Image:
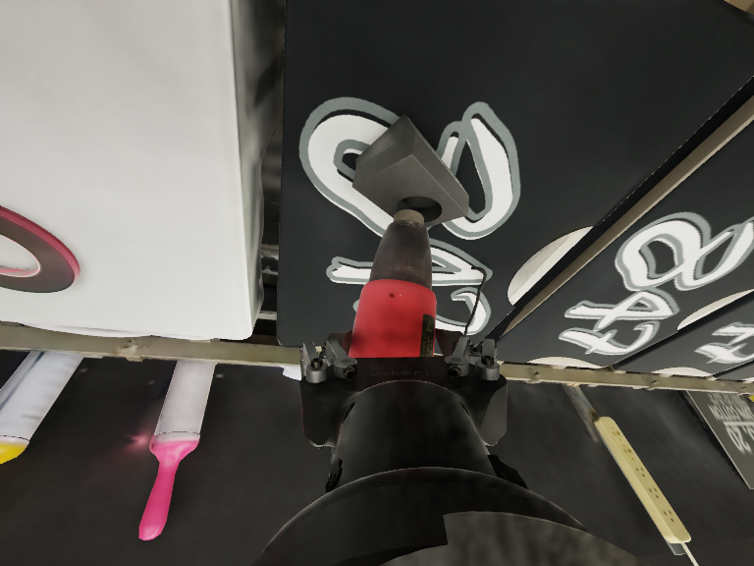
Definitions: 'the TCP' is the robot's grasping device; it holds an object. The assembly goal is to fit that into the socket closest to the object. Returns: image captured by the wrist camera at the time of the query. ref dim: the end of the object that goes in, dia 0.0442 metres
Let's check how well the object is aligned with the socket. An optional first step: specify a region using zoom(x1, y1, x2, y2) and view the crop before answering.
zoom(290, 140, 540, 390)
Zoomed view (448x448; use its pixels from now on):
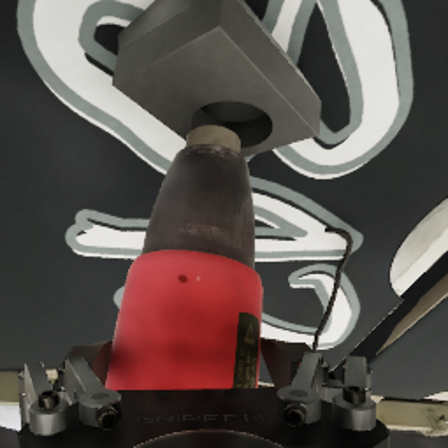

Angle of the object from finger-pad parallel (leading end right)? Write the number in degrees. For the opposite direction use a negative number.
9.6

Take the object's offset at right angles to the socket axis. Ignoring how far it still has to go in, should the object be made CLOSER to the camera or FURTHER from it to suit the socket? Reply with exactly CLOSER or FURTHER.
CLOSER

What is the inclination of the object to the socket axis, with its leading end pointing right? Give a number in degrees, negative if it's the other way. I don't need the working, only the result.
0.0

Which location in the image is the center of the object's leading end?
[213, 140]

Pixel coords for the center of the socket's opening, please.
[230, 126]

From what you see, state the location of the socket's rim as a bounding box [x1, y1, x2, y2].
[190, 101, 272, 148]

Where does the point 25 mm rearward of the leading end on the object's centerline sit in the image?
[208, 178]

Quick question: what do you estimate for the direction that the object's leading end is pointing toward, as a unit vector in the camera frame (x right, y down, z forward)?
[0.15, -0.94, 0.31]

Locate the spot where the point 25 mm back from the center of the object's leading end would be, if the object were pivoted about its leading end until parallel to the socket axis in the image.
[208, 178]
